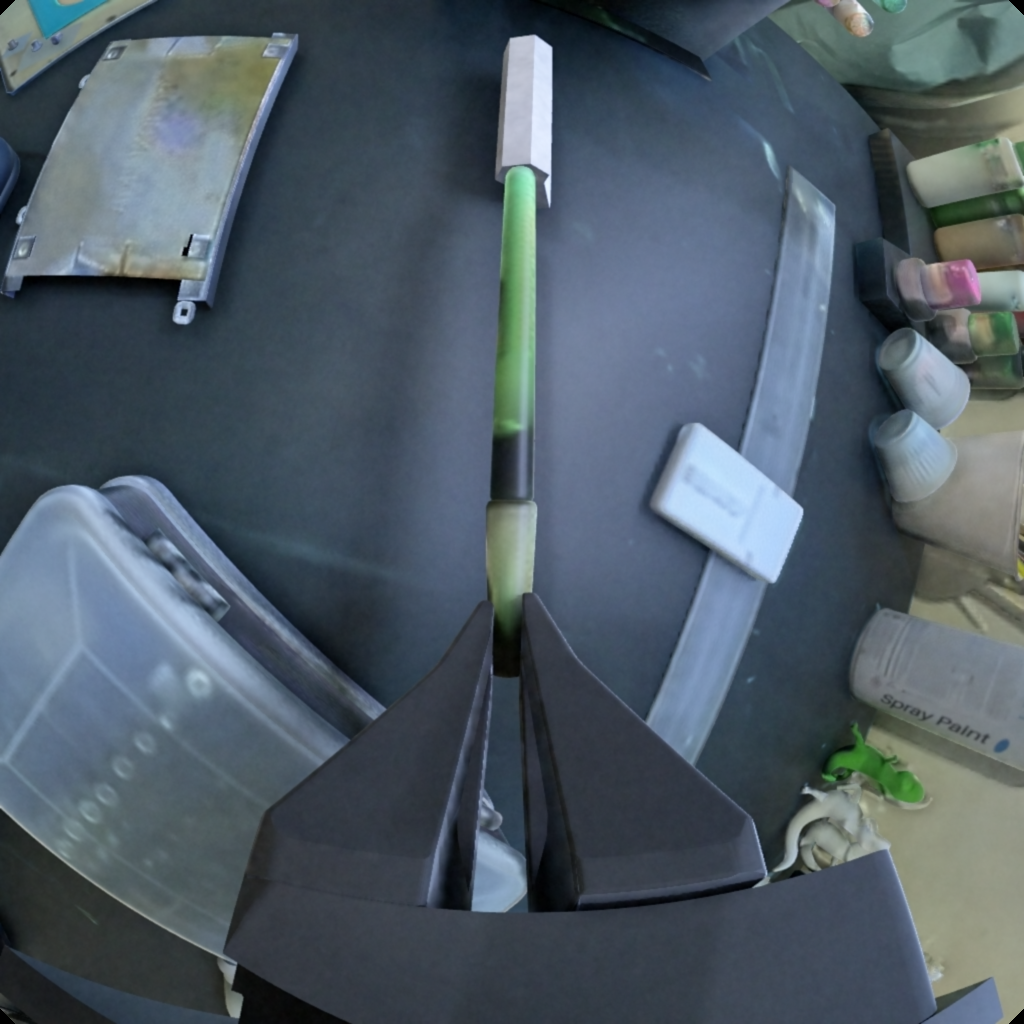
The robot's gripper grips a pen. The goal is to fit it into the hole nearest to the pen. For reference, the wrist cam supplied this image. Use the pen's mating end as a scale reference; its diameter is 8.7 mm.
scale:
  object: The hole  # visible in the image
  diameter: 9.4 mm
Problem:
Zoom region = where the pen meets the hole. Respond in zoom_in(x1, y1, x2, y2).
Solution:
zoom_in(420, 110, 580, 270)
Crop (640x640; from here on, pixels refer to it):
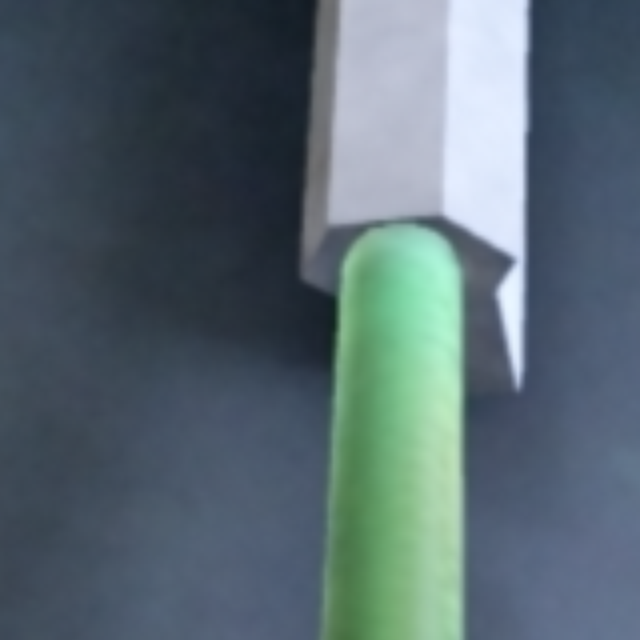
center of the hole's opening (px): (409, 268)
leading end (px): (402, 248)
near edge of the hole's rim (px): (411, 236)
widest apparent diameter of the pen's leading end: 109 px
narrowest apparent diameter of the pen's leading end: 65 px
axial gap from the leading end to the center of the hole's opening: 4 mm
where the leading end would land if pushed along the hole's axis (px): (404, 209)
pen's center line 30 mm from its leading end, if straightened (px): (387, 624)

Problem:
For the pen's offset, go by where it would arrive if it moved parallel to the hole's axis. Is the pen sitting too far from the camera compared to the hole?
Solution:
No

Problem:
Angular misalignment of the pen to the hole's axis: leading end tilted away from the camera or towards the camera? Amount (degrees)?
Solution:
away, 7 degrees

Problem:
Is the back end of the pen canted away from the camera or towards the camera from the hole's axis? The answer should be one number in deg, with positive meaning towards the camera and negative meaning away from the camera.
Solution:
7
